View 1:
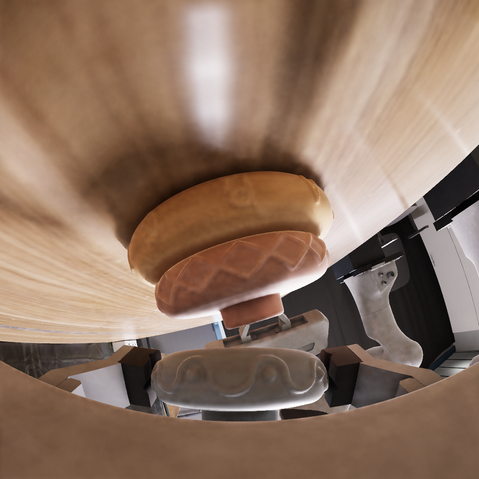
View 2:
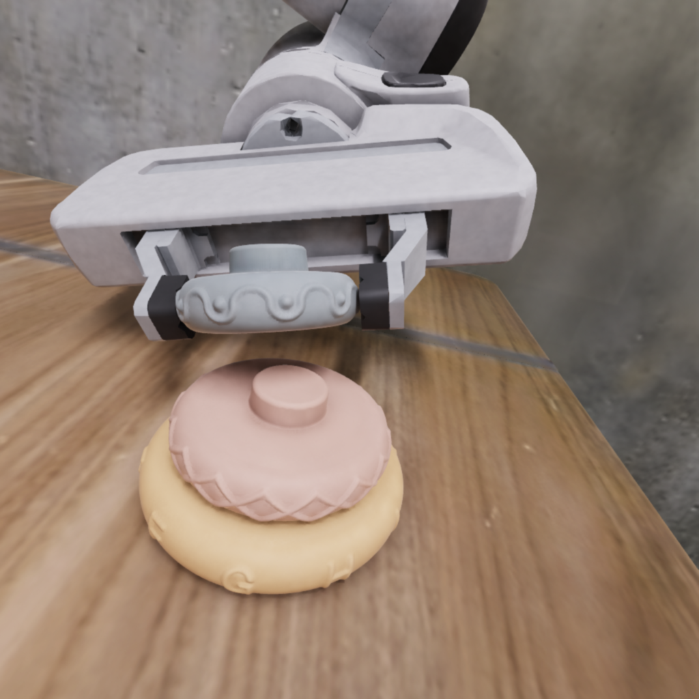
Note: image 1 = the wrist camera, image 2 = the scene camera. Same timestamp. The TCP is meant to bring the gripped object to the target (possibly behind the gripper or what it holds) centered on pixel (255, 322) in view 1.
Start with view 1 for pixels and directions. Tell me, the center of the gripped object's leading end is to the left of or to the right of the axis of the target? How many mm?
10.5 mm left

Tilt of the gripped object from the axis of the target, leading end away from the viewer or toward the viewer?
away

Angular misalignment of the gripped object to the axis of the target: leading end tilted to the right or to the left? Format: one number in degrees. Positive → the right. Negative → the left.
14

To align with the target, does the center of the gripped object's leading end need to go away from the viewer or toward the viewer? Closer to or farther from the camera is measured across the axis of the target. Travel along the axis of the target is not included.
away

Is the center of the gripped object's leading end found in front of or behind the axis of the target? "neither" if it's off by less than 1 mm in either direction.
in front
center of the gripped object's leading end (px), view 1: [239, 362]
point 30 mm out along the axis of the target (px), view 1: [275, 386]
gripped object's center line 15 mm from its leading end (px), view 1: [240, 402]
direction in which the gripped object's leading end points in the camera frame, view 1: [-0.01, -0.77, 0.64]
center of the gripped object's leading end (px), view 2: [273, 326]
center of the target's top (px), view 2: [291, 382]
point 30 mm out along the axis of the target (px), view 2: [304, 300]
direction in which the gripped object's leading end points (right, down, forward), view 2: [0.04, 0.99, 0.13]
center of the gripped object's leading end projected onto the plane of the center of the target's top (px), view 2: [269, 358]
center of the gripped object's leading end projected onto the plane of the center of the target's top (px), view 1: [230, 329]

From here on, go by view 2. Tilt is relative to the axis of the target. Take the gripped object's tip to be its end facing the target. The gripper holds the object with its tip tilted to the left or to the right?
The tip is tilted to the right.

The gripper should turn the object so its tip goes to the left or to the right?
So the tip goes to the left.
